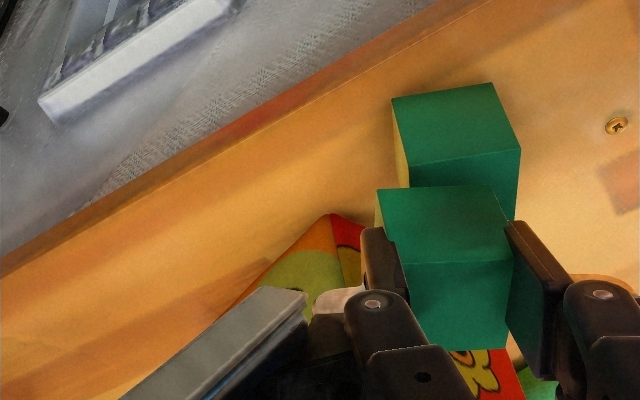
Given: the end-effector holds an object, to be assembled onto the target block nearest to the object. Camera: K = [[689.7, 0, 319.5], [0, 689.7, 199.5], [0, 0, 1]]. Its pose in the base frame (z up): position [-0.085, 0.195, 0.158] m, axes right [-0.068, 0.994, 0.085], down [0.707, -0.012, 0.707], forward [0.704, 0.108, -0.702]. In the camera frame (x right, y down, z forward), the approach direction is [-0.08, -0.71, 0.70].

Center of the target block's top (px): (464, 197)
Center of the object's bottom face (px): (428, 231)
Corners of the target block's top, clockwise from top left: (407, 166), (522, 147), (515, 224), (412, 240)
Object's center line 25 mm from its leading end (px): (448, 297)
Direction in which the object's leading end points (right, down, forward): [-0.07, -0.58, 0.81]
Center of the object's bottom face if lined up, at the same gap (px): (471, 219)
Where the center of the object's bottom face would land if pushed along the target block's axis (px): (422, 208)

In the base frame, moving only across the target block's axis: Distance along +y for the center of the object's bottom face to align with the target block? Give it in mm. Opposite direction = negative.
10.8

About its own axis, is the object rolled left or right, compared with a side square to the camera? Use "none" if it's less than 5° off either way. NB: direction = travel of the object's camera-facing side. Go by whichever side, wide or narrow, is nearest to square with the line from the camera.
Right

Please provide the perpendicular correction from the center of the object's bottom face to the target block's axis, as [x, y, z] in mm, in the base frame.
[-4.3, 10.8, 0.0]

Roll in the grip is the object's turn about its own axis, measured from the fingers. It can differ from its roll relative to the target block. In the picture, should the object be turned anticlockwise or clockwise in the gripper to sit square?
anticlockwise

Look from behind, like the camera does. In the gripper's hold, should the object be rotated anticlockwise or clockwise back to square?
It should be rotated anticlockwise by 2 degrees.

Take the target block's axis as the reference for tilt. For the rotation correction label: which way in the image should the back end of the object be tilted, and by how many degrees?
Left, 2°

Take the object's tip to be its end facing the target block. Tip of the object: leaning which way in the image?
Left

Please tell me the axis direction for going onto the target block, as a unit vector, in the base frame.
[0.00, 0.00, -1.00]

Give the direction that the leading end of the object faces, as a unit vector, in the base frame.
[0.16, 0.03, -0.99]

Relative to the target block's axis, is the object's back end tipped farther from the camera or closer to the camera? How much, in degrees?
Closer, 9°

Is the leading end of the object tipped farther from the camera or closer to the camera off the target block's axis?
Farther

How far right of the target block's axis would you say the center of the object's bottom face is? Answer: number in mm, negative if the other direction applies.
-11.6

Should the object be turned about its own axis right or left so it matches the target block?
Left
